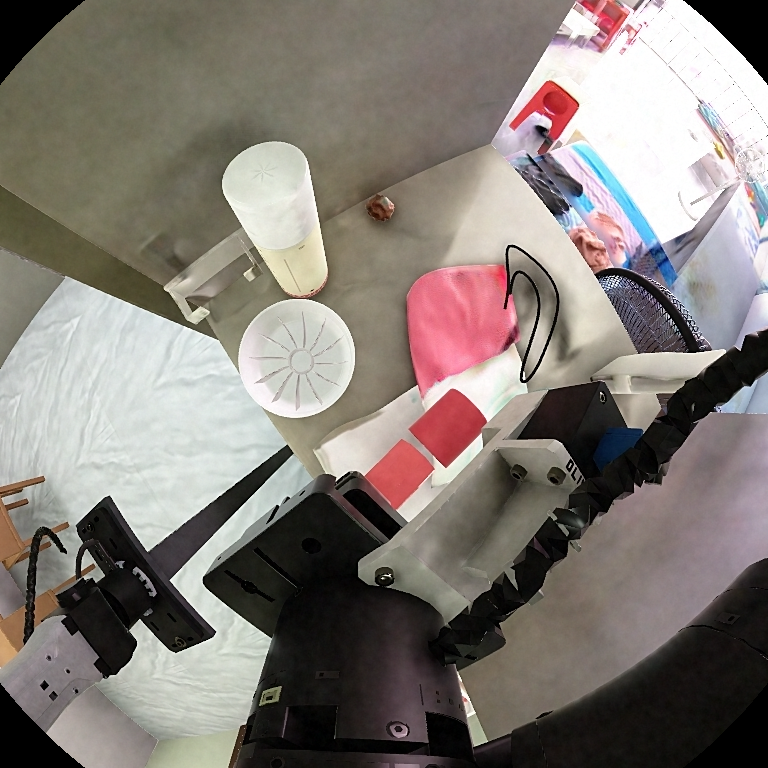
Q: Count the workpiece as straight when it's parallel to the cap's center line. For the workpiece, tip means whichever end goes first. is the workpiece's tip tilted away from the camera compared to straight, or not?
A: yes
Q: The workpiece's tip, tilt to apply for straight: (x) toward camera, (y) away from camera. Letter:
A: x
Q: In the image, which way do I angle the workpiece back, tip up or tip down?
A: Tip down
